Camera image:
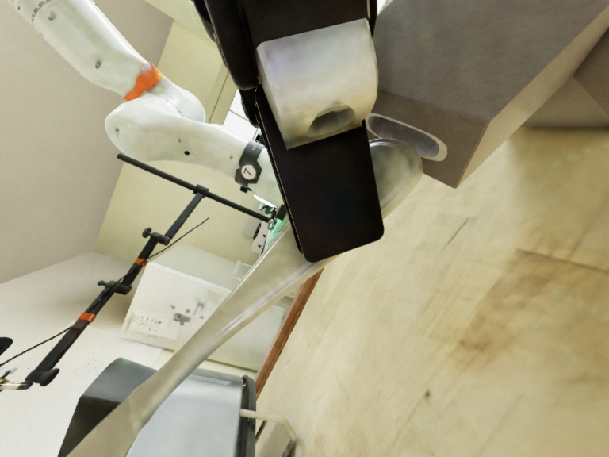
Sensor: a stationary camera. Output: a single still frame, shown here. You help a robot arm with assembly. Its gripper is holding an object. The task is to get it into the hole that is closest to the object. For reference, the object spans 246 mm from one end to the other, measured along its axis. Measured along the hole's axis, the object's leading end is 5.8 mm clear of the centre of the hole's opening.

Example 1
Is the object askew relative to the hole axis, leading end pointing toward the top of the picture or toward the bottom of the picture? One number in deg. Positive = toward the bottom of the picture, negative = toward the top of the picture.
-0.4
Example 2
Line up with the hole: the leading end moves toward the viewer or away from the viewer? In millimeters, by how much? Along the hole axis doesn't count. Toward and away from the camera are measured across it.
7.0 mm away
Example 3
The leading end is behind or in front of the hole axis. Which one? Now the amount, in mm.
7.0 mm in front
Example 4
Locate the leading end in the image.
(403, 145)
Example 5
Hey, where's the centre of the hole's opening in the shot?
(399, 135)
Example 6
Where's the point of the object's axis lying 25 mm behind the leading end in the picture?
(344, 204)
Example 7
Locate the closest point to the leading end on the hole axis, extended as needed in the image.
(387, 147)
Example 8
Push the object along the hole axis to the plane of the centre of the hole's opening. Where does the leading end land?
(417, 131)
